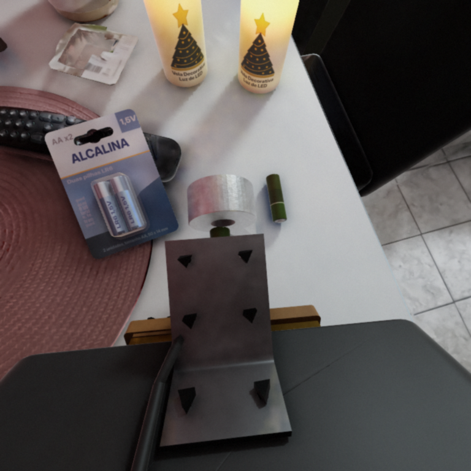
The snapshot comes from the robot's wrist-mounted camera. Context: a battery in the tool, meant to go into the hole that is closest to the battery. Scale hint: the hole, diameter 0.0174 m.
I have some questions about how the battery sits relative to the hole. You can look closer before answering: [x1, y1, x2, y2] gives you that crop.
[160, 160, 260, 260]
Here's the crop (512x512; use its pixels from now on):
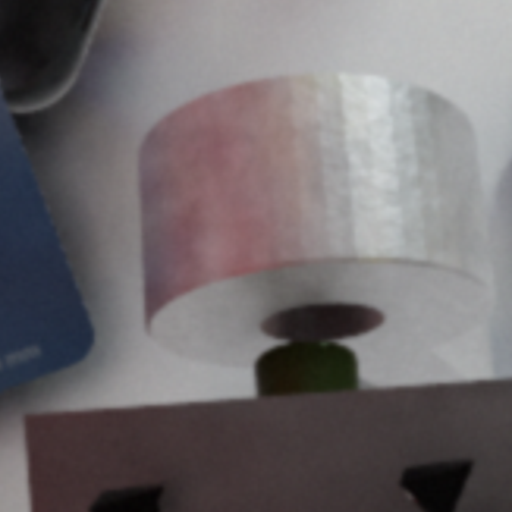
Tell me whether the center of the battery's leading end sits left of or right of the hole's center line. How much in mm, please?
left, 2.7 mm
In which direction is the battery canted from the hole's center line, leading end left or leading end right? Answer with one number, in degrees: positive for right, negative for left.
0
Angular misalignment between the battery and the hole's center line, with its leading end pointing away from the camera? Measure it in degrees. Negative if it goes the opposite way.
6
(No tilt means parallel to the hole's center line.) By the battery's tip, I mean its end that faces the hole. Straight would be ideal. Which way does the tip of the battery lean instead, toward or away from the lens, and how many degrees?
Away from the lens, 6°
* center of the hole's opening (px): (322, 323)
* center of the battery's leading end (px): (304, 349)
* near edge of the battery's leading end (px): (302, 330)
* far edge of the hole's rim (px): (323, 341)
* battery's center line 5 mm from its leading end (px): (307, 383)
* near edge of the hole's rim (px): (321, 303)
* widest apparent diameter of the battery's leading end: 95 px
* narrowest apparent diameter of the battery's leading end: 37 px
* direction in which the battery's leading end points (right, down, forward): [-0.10, -0.93, 0.35]
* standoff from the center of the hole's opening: 3.5 mm
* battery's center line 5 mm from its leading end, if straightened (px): (307, 384)
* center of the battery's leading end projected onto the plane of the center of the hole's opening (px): (302, 325)
